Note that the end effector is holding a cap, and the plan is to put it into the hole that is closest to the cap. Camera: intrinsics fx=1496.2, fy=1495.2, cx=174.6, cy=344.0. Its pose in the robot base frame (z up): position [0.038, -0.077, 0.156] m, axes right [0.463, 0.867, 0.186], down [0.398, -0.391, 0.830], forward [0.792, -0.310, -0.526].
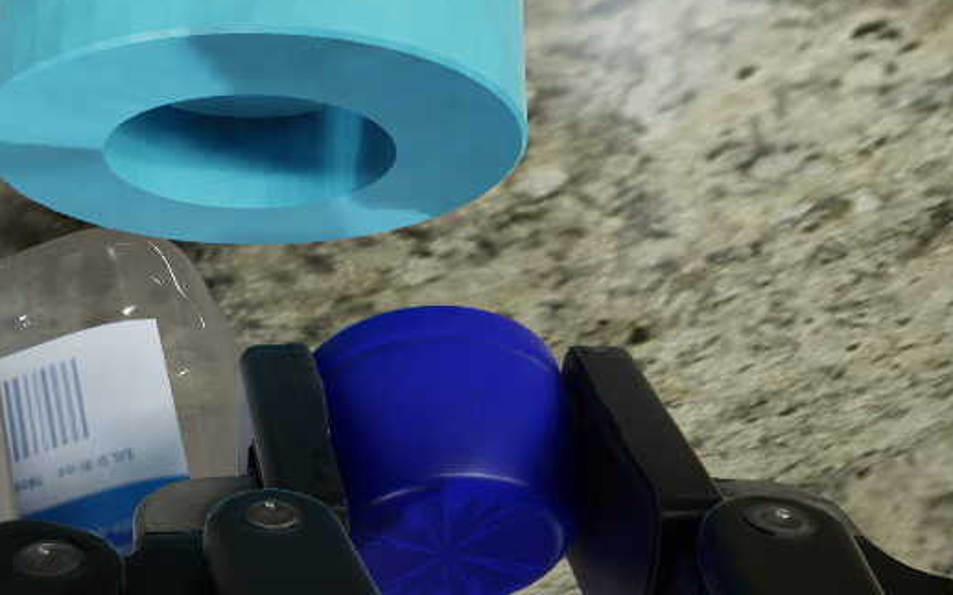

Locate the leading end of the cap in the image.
[421, 384]

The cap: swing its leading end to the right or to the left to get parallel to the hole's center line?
right

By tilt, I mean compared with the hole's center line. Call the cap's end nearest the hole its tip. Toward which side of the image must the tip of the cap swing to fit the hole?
Right

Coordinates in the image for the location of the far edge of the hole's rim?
[256, 208]

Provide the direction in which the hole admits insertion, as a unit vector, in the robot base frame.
[-0.16, 0.32, -0.93]

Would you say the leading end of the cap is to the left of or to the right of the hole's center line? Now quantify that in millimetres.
21 mm right

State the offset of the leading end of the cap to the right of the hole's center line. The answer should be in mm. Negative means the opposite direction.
21

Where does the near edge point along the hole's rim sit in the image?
[240, 94]

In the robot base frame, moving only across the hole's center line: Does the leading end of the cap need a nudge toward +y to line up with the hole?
no

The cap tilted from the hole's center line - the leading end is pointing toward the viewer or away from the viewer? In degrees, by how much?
24 degrees away

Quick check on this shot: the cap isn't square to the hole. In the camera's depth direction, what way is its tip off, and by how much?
Away from the camera, 24°

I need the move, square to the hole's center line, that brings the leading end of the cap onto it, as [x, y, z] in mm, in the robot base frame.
[-2.5, -20.2, -6.4]

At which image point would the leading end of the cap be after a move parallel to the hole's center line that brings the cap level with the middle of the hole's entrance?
[417, 135]

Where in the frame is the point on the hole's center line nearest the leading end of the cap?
[245, 396]

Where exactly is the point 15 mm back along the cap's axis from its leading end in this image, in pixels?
[437, 494]

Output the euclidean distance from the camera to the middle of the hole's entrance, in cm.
18.9 cm

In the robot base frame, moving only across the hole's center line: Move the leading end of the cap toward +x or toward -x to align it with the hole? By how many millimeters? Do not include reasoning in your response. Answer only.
2 mm -x

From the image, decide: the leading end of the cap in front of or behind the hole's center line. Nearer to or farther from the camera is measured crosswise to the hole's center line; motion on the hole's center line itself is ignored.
in front

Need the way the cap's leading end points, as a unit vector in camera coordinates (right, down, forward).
[-0.01, -0.77, 0.63]
